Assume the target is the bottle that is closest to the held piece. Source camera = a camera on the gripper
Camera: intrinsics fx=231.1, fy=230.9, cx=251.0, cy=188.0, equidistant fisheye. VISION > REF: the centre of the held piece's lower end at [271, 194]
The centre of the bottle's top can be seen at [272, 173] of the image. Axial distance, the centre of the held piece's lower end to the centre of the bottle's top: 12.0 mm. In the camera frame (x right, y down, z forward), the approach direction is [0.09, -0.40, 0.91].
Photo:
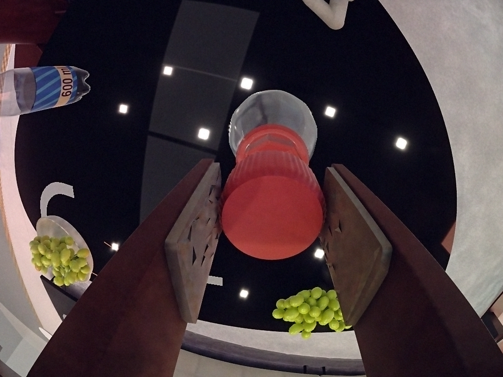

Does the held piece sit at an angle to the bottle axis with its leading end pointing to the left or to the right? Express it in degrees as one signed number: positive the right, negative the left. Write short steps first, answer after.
Leading end at [271, 194]
10 mm back along its center line: [272, 210]
If it were straight, that would be at [271, 209]
The difference has a component of 0.8 px to the right
At about 3.49 px/mm, that's 0.8 / 3.49 = 0.2 mm
Its back end leans asin(0.2 / 10) = 1° that way, so its leading end points to the left
Final answer: -1

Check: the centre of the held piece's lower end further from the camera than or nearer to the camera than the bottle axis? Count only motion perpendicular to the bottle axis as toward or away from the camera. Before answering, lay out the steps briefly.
Leading end at [271, 194], bottle at [272, 173]
Gap along the axis ≈ 12.0 mm
Pushed straight on, it lands at [272, 181]
Its miss has a component of 7.8 px further from the camera
Scale that way ≈ 2.53 px/mm
Offset = 7.8 / 2.53 = 3.1 mm
Final answer: further

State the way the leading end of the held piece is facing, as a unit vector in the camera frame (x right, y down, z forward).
[0.07, -0.44, 0.90]
